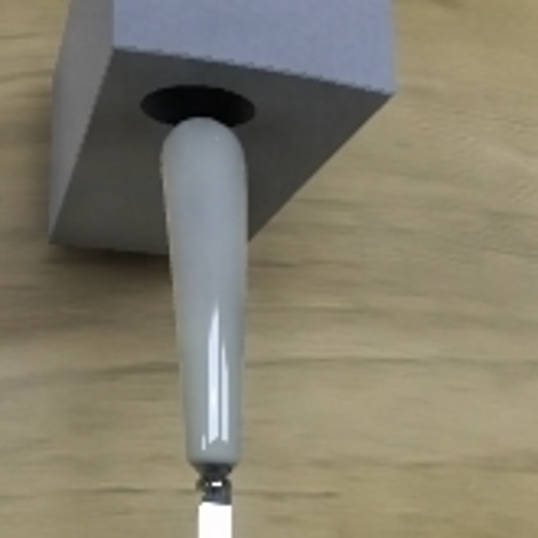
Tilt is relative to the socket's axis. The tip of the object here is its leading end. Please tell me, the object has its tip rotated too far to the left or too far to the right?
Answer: Too far to the left.
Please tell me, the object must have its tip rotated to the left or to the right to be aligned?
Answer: To the right.
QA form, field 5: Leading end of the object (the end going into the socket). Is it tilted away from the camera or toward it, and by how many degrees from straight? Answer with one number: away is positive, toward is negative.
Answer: 6°
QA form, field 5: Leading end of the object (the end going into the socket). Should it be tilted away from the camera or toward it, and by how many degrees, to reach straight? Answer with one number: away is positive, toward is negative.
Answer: -6°
